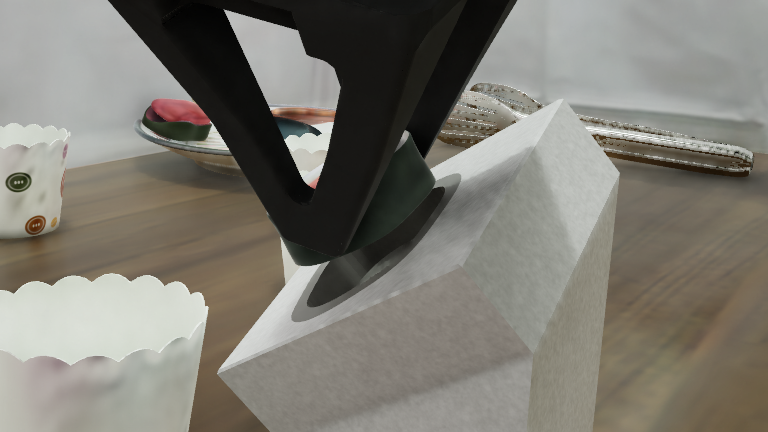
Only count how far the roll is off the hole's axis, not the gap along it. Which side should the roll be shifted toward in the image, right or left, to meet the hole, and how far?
Left, 2 mm
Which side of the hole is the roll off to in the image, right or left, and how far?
Right, 2 mm
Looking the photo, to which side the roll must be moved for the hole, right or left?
Left
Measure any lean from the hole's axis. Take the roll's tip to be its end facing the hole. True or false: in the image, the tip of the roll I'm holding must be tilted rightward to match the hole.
True
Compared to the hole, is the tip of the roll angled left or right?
Left.
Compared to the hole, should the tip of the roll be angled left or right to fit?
Right.
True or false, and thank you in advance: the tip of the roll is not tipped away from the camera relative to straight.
False
